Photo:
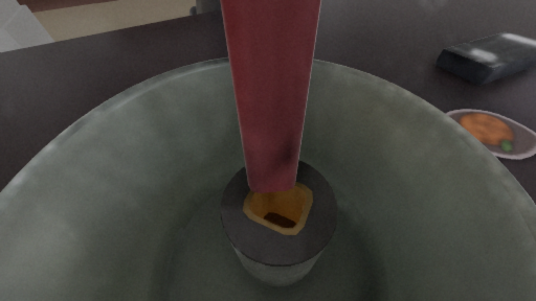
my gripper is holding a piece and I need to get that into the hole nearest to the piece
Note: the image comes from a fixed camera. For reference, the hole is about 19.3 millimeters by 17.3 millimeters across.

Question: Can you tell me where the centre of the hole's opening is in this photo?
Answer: x=278, y=200

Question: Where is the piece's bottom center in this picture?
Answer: x=271, y=174

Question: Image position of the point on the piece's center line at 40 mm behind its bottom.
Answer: x=270, y=61

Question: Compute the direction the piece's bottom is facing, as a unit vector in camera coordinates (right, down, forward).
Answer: [0.02, 0.69, 0.72]

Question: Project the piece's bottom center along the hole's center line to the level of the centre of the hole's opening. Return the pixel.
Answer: x=271, y=188

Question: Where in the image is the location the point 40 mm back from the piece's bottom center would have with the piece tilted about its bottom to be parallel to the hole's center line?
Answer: x=268, y=66

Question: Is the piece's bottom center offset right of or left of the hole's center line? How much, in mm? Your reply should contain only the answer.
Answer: Left, 3 mm

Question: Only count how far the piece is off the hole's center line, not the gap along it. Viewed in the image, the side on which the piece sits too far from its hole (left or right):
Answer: Left

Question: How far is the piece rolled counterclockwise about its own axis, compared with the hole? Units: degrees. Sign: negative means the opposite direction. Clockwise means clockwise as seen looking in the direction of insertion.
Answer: 30.8

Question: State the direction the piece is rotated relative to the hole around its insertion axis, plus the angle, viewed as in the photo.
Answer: counterclockwise, 30.8°

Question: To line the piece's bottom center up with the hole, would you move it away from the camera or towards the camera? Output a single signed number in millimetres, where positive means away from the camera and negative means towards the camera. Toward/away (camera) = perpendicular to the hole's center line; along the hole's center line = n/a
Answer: -5

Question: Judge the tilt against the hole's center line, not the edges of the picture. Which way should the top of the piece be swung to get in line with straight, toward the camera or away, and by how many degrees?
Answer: Toward the camera, 3.3°

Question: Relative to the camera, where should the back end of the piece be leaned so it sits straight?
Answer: Toward the camera

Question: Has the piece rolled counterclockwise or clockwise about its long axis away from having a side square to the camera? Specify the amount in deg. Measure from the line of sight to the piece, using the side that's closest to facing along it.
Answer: Counterclockwise, 5.8°

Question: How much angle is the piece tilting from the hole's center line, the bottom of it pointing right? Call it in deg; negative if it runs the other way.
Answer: -0.5

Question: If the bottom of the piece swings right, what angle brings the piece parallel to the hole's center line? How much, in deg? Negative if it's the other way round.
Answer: 0.5
